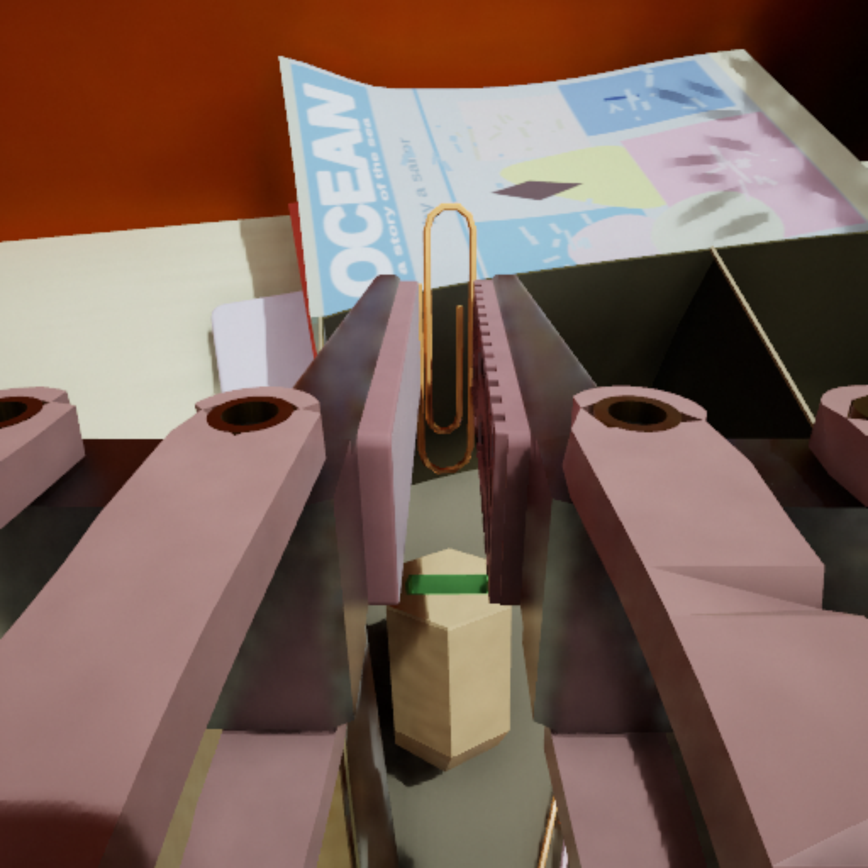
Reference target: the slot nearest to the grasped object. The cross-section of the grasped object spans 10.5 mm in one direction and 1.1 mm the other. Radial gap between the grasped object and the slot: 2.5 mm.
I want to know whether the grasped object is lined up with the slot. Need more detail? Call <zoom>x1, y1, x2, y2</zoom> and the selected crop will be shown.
<zoom>290, 190, 740, 640</zoom>
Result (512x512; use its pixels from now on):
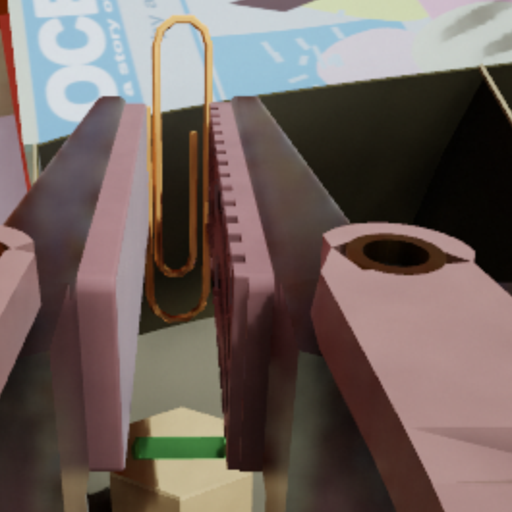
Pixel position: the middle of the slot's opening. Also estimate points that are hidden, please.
(180, 447)
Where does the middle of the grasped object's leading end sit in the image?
(178, 321)
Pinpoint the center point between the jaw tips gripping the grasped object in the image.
(177, 170)
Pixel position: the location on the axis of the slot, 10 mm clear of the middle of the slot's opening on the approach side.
(179, 396)
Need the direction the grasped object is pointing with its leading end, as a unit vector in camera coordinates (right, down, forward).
[0.01, 0.94, 0.34]
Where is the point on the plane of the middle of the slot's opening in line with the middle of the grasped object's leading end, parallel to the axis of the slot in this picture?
(181, 436)
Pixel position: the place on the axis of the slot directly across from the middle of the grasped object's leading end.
(177, 330)
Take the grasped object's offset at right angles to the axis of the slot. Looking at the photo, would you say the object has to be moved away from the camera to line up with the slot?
No
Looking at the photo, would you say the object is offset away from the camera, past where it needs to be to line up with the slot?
Yes
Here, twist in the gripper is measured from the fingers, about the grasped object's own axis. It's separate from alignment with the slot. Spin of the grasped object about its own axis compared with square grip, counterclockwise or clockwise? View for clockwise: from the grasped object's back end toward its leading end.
Counterclockwise
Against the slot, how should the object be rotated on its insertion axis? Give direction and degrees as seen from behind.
Clockwise 12°
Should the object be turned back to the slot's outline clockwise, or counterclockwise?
clockwise
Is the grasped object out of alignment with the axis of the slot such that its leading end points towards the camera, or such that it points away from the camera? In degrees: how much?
1° towards
